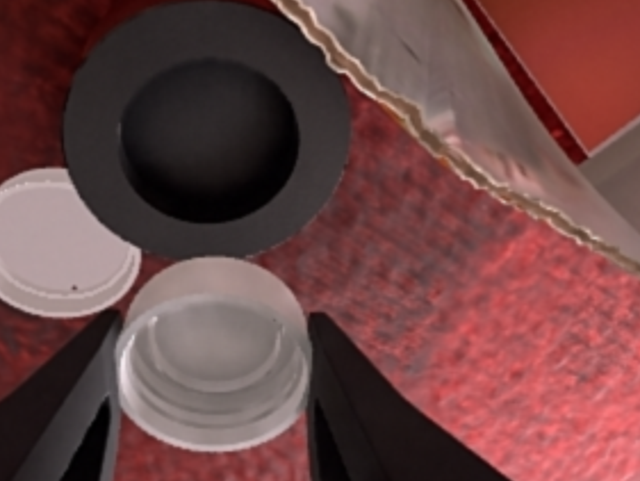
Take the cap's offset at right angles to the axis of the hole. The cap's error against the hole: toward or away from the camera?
Away
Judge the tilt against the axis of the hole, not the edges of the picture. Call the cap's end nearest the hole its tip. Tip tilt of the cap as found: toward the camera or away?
As found, the tip is tilted 5.0° away from the camera.
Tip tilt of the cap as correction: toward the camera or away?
As correction, the tip should be tilted 5.0° toward the camera.
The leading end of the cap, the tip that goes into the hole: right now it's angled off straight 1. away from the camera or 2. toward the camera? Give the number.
1
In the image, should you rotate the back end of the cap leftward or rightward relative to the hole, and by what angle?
Rightward, 4.3°
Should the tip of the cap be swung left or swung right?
It should be swung left.
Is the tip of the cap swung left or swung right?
It's swung right.
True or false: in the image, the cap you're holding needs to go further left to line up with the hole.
False
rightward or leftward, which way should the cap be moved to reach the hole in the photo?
rightward
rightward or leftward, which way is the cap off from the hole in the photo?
leftward
